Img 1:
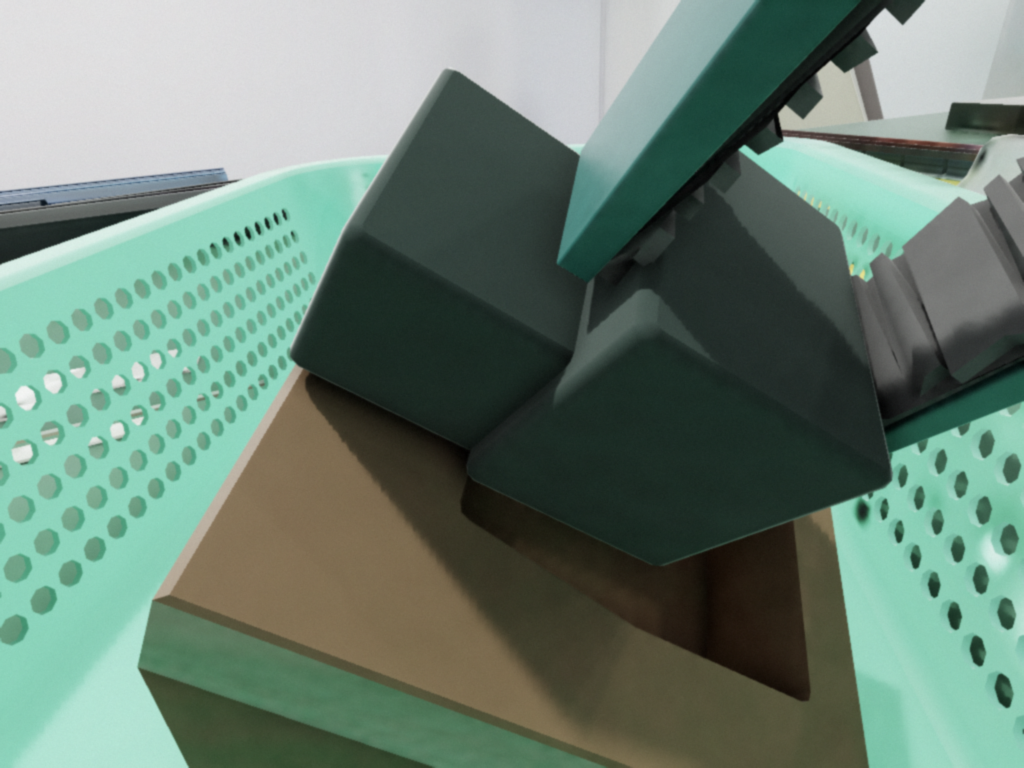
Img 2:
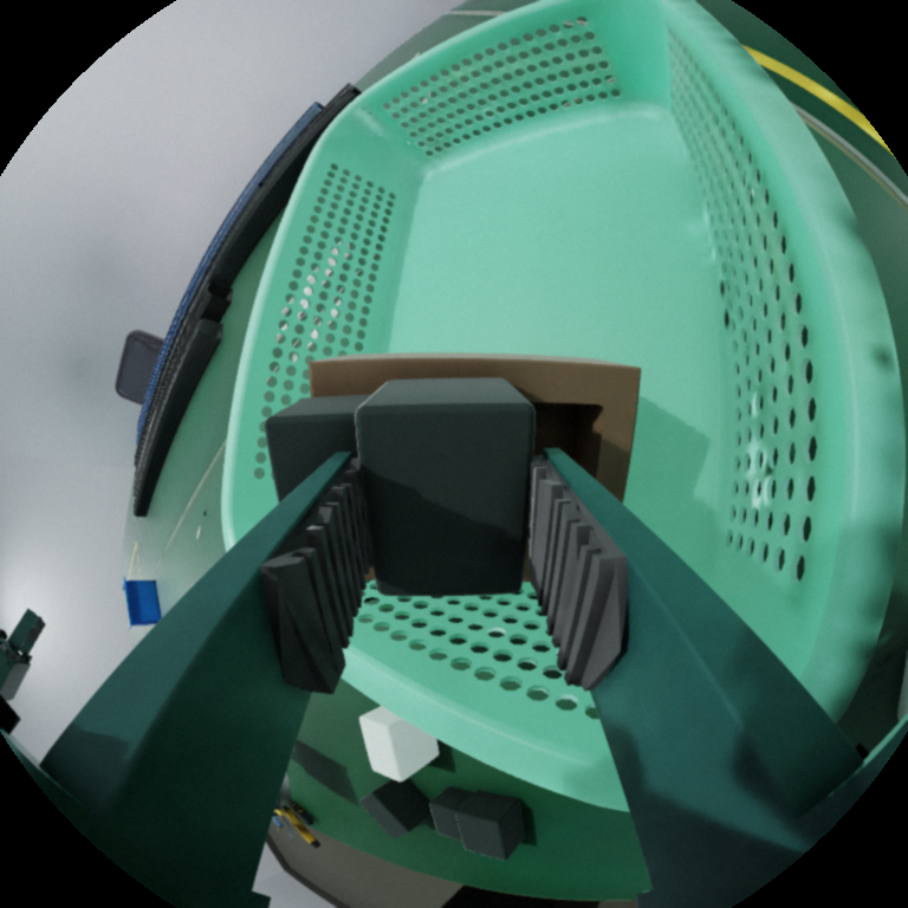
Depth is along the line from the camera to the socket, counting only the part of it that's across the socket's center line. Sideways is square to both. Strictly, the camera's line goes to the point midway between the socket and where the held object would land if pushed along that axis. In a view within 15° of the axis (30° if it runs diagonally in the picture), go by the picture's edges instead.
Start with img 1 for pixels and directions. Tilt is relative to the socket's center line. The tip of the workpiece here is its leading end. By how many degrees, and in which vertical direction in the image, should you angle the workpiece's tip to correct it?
2° down

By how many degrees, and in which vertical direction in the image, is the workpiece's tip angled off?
2° up

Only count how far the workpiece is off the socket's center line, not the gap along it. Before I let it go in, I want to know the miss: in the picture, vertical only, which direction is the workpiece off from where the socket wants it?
Up

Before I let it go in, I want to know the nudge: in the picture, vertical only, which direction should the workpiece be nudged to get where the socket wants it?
Down

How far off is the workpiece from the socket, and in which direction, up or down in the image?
29.4 mm up

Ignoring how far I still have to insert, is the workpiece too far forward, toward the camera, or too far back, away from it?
It's too far forward.

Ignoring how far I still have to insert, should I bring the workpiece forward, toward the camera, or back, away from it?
I should bring it back.

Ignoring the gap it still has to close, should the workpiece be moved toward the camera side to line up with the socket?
No
